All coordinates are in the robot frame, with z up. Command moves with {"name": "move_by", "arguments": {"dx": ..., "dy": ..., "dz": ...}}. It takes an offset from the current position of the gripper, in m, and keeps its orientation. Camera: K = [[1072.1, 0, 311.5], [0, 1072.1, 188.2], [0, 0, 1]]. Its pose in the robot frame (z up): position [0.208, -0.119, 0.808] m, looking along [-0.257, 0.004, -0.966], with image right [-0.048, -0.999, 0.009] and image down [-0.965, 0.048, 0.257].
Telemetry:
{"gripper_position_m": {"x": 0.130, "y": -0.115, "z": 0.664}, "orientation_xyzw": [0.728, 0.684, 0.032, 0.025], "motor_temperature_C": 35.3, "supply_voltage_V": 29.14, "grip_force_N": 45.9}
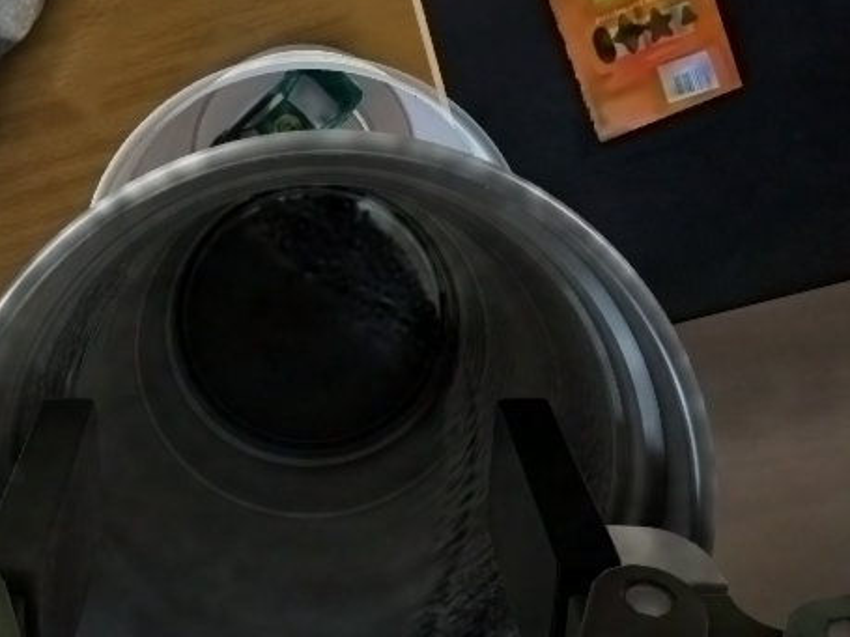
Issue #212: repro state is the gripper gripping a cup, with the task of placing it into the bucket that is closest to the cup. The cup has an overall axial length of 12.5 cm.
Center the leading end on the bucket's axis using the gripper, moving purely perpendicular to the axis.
{"name": "move_by", "arguments": {"dx": 0.001, "dy": 0.001, "dz": 0.000}}
